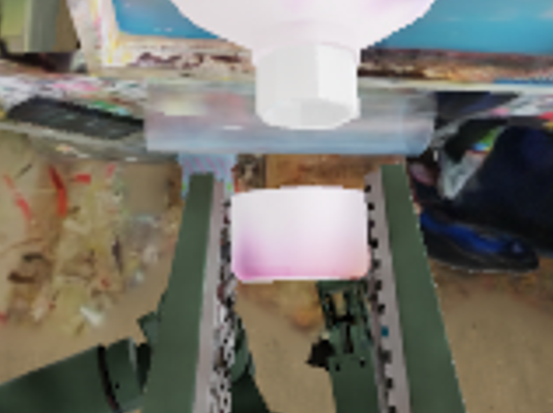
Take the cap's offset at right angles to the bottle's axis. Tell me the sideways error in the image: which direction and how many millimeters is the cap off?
Left, 2.4 mm
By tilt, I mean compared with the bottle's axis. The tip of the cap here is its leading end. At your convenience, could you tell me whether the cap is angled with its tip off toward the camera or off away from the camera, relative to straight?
Toward
